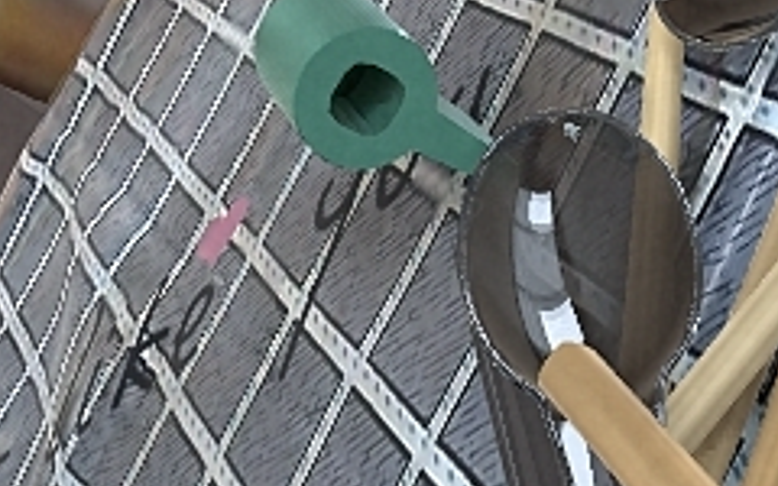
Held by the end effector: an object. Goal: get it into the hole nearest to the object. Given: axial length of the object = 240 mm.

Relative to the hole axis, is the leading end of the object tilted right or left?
left
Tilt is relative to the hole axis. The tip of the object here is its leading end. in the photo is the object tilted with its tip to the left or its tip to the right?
left
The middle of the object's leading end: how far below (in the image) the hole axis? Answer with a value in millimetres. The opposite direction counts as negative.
-2
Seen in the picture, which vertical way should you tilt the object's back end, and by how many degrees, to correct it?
Up, 4°
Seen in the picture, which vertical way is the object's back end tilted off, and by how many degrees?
Down, 4°
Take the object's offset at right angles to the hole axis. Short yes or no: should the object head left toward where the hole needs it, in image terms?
No
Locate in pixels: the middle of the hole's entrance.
(367, 99)
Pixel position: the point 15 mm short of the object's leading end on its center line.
(616, 425)
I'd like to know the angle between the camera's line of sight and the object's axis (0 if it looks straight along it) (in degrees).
37
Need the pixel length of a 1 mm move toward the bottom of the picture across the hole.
5.2
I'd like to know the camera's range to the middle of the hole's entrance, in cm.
33.9 cm
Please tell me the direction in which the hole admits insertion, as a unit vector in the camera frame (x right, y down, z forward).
[-0.37, -0.28, 0.88]
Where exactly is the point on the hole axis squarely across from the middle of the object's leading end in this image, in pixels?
(606, 373)
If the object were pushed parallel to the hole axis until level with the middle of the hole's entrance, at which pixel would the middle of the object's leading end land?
(337, 92)
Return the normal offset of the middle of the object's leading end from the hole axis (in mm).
6
